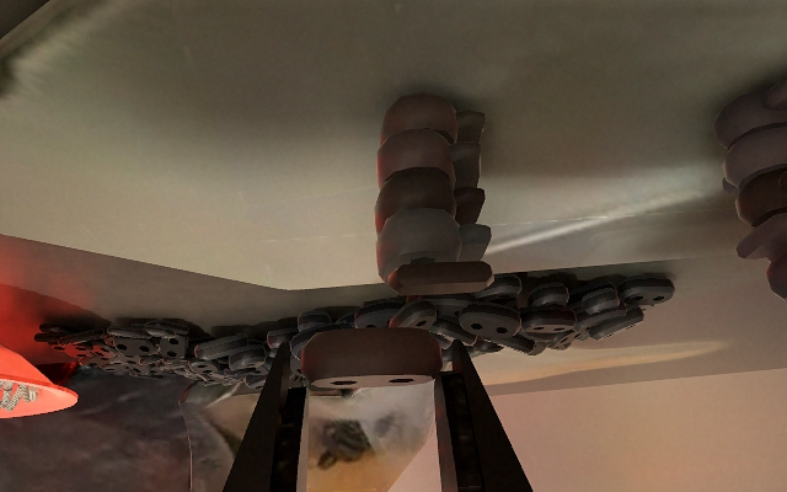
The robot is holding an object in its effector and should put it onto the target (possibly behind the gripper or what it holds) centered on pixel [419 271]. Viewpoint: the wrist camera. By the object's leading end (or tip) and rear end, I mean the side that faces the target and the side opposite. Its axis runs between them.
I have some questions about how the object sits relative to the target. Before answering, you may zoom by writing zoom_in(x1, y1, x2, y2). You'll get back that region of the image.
zoom_in(180, 120, 540, 480)
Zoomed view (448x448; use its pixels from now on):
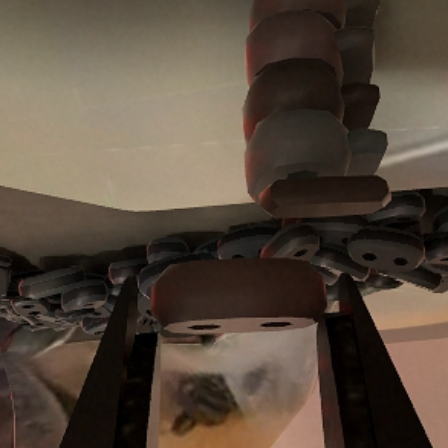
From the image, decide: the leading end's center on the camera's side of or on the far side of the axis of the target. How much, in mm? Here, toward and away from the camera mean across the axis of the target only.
0 mm
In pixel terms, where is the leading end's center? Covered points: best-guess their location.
(238, 269)
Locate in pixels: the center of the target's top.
(298, 188)
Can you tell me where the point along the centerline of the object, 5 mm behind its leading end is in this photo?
(239, 308)
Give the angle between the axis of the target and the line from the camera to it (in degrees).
71.3°
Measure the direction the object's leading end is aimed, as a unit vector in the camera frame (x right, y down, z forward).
[-0.05, -0.93, 0.36]
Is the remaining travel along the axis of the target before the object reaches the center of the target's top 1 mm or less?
No
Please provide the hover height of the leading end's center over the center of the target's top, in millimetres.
11 mm
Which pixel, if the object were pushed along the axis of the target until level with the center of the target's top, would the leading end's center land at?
(233, 191)
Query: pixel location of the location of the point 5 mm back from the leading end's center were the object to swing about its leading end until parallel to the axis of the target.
(240, 308)
